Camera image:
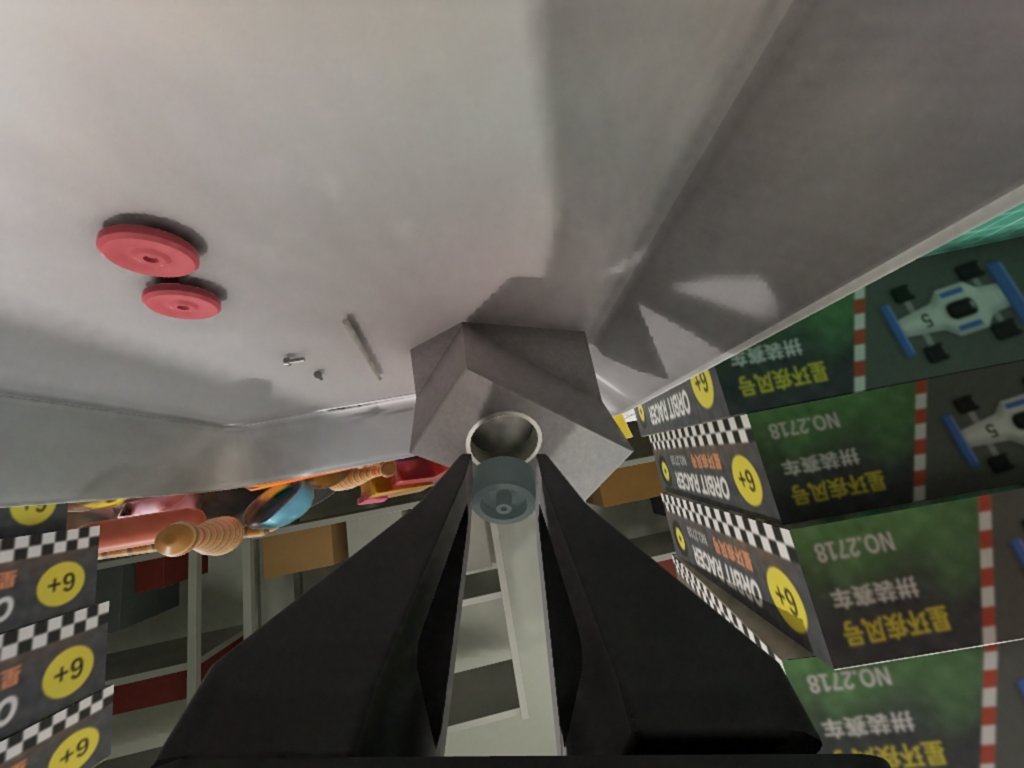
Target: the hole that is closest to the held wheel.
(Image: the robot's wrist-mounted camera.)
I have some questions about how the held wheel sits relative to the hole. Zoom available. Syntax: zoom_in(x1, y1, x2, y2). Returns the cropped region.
zoom_in(430, 370, 580, 520)
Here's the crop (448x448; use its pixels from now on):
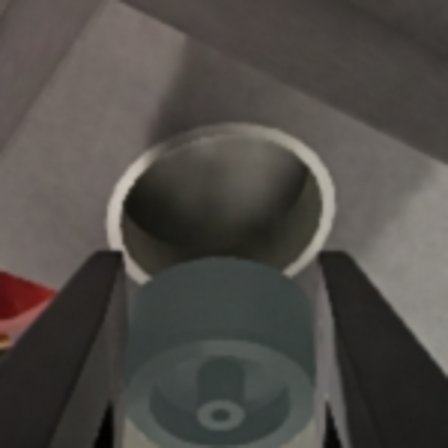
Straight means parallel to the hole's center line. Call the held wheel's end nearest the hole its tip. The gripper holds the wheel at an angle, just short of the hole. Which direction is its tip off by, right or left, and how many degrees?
Right, 9 degrees
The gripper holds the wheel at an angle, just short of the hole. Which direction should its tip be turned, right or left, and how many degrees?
Left, 9 degrees
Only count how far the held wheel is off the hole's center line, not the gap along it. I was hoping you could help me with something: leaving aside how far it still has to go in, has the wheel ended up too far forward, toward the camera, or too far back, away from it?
back
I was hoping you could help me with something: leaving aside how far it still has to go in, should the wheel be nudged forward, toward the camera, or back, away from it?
forward
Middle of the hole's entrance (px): x=222, y=217
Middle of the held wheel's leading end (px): x=221, y=320
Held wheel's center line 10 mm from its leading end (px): x=220, y=395
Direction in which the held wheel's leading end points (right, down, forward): [-0.01, -0.57, 0.82]
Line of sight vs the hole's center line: 41 degrees
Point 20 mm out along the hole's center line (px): x=251, y=358
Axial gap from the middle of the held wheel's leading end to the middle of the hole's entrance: 2.7 mm
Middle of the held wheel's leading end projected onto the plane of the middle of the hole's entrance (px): x=218, y=302
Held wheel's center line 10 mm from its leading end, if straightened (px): x=234, y=390
